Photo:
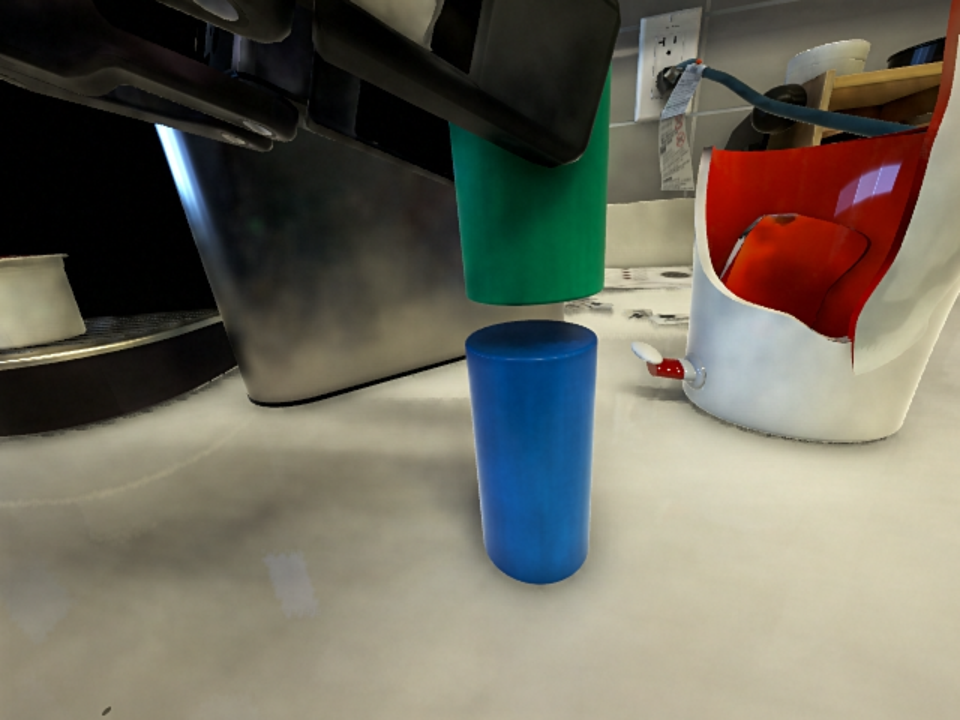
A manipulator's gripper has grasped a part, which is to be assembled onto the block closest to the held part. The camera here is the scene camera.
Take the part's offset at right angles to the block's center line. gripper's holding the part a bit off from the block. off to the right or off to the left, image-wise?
to the right
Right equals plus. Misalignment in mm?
1.0 mm
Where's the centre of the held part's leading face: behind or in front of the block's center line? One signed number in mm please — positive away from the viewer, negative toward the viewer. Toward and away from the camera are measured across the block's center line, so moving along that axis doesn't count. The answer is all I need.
1.3
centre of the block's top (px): [529, 335]
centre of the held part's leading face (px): [533, 292]
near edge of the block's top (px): [529, 358]
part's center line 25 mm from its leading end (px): [528, 165]
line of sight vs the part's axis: 80°
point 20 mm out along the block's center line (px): [526, 243]
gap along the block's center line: 9.5 mm
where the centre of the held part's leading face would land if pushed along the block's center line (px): [534, 333]
